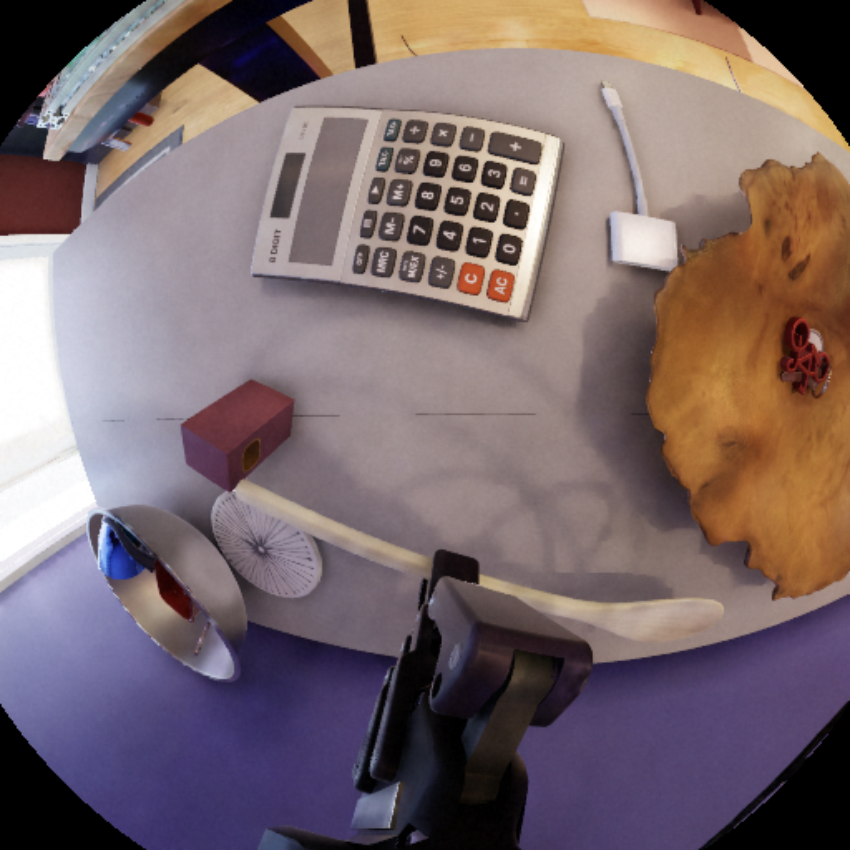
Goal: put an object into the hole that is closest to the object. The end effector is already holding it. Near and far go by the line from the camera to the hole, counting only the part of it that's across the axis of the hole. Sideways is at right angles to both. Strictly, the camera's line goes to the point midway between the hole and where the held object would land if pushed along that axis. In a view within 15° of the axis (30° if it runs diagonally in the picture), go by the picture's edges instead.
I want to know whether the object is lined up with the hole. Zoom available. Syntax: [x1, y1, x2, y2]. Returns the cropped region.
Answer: [150, 410, 320, 580]
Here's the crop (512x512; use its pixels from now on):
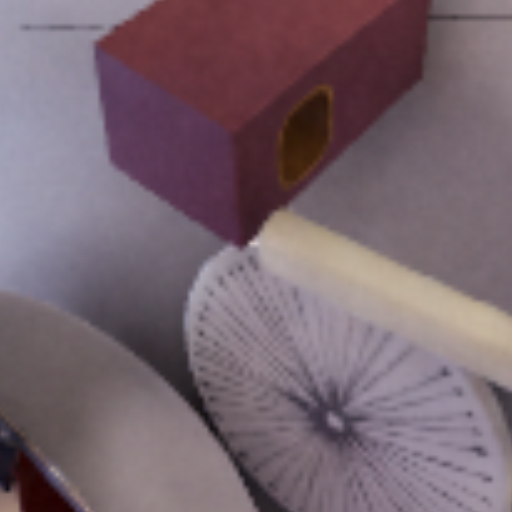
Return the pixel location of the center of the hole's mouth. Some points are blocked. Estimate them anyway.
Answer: [305, 137]
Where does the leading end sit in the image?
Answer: [270, 237]
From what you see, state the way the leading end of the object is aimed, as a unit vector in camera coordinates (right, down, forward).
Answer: [-0.94, -0.33, 0.01]
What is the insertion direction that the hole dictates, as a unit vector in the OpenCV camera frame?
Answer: [-0.91, -0.40, 0.06]
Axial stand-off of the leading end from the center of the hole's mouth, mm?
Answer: 7 mm
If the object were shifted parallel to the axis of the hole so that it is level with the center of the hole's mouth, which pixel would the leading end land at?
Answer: [241, 219]
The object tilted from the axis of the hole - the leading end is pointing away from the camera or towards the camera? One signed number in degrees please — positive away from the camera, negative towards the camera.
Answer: -1
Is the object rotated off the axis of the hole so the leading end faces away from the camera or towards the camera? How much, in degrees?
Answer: Towards, 1°
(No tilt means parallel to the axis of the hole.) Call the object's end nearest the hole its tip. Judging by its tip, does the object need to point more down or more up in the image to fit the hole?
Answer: up
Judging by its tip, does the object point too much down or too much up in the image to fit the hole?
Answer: down
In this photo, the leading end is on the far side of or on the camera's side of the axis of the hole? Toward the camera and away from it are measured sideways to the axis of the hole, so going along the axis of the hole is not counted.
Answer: Camera's side
